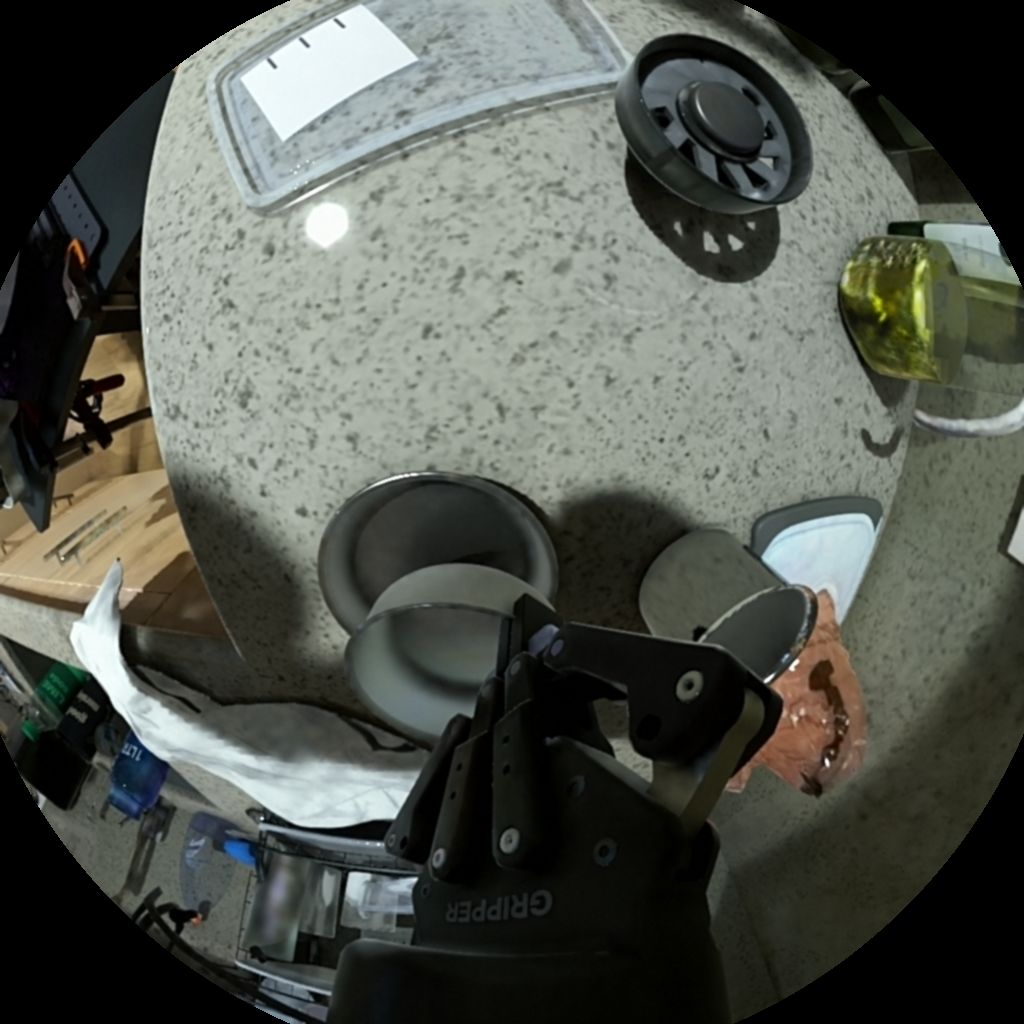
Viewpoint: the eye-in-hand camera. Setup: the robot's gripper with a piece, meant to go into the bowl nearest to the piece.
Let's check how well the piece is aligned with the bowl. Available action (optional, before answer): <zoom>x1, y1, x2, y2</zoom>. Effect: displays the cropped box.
<zoom>220, 370, 660, 810</zoom>
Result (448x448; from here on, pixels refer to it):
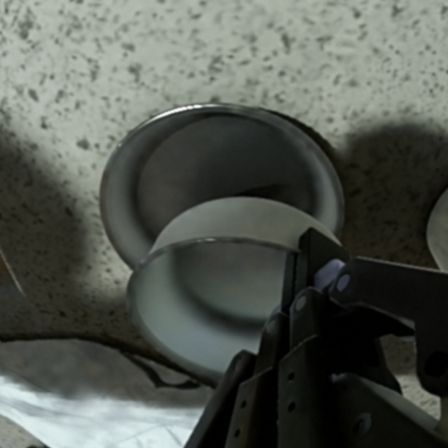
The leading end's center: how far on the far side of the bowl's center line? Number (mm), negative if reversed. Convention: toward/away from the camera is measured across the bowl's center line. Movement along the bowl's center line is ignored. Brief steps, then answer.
Leading end at (252, 266), bowl at (219, 224)
Gap along the axis ≈ 12.1 mm
Pushed straight in, it lands at (252, 251)
Its miss has a component of 25.8 px away from the camera
Scale that way ≈ 1.42 px/mm
Offset = 25.8 / 1.42 = 18.2 mm
Answer: +18.2
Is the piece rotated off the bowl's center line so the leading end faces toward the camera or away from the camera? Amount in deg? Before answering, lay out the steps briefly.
Leading end at (252, 266)
30 mm back along its center line: (246, 309)
If it were straight, that would be at (253, 308)
The difference has a component of 1.5 px away from the camera
At about 1.34 px/mm, that's 1.5 / 1.34 = 1.1 mm
Its back end leans asin(1.1 / 30) = 2° that way, so its leading end points toward the camera
Answer: toward, 2°
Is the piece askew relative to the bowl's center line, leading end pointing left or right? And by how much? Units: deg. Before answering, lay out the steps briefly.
Leading end at (252, 266)
30 mm back along its center line: (246, 309)
If it were straight, that would be at (253, 308)
The difference has a component of 7.4 px left
At about 2.11 px/mm, that's 7.4 / 2.11 = 3.5 mm
Its back end leans asin(3.5 / 30) = 7° that way, so its leading end points right
Answer: right, 7°
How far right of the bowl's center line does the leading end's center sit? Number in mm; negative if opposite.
+18.6
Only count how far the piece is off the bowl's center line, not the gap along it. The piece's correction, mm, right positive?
-18.6 mm
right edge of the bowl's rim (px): (337, 228)
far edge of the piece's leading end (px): (249, 318)
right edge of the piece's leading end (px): (337, 274)
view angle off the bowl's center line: 37°
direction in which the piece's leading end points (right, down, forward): [0.02, -0.45, 0.89]
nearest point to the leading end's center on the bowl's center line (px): (217, 238)
